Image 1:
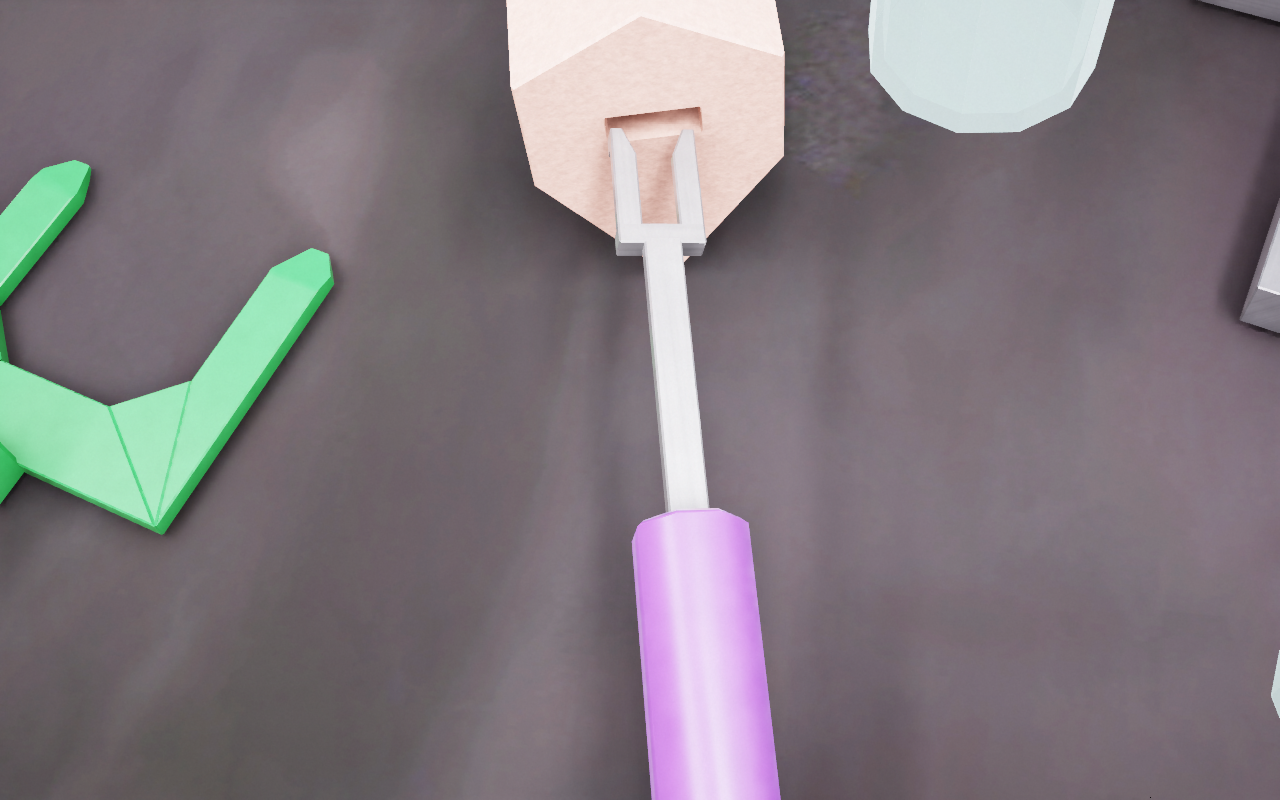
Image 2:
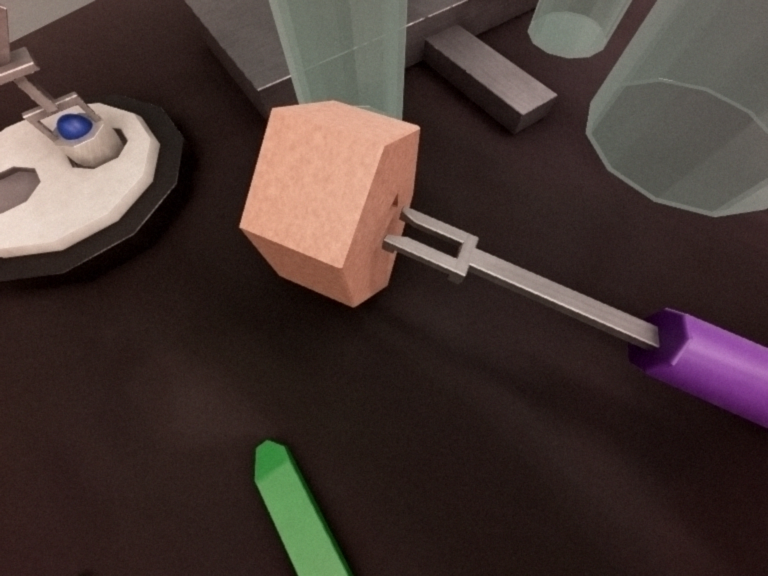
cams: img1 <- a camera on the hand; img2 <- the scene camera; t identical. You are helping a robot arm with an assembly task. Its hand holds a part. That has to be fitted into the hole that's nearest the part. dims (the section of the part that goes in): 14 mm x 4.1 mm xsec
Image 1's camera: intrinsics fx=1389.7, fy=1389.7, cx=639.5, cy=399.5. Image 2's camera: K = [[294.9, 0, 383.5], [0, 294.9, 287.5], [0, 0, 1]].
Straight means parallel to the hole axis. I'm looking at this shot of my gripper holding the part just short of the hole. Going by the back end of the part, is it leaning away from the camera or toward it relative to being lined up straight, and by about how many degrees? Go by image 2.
Away from the camera, 4°
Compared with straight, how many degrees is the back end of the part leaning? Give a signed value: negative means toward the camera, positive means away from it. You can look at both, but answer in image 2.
+4°
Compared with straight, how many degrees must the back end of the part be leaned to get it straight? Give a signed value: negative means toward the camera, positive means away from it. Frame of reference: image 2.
-4°
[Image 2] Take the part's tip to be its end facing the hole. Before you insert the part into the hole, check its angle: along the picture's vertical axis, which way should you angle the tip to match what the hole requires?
Down
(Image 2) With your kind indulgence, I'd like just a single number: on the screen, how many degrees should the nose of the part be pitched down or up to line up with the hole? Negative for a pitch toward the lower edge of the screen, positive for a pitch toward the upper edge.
-3°
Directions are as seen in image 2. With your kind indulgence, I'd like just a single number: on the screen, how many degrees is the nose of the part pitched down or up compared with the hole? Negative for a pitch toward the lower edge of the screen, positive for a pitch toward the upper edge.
+3°
